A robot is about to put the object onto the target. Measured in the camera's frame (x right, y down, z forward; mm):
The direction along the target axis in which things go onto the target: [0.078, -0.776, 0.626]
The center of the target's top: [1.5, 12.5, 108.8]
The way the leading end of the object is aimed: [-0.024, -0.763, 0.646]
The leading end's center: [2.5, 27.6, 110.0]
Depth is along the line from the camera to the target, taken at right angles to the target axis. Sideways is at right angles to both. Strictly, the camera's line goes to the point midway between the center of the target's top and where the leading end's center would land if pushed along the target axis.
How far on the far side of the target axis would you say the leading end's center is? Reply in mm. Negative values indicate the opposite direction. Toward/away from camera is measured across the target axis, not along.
+10.4
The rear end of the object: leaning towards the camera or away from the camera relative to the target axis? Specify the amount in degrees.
Towards, 1.5°
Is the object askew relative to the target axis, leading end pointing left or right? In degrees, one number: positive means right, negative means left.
-5.8
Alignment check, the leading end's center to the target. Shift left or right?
Left
